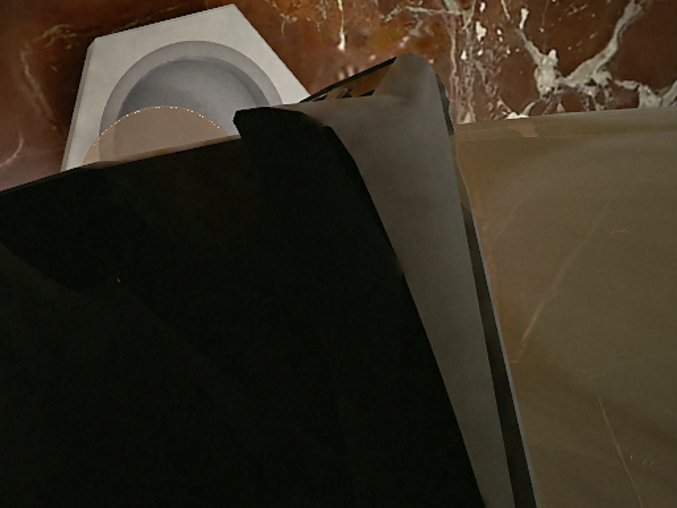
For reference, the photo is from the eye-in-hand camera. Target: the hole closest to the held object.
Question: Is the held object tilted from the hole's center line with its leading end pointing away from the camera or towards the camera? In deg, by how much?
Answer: away, 1.4°
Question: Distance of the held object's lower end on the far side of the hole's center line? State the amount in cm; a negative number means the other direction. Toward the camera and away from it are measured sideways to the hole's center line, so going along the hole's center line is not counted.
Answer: -0.89
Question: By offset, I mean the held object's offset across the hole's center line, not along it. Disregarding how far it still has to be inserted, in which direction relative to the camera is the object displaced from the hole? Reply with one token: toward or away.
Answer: toward
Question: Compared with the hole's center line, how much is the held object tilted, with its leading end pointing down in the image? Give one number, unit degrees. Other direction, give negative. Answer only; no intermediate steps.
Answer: 0.3
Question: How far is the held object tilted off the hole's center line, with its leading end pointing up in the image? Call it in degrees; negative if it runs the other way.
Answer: -0.3
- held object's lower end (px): (165, 193)
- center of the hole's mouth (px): (198, 144)
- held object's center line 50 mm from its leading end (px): (202, 213)
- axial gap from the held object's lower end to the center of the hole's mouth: 0.55 cm
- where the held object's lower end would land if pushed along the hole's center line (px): (161, 191)
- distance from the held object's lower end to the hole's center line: 2.45 cm
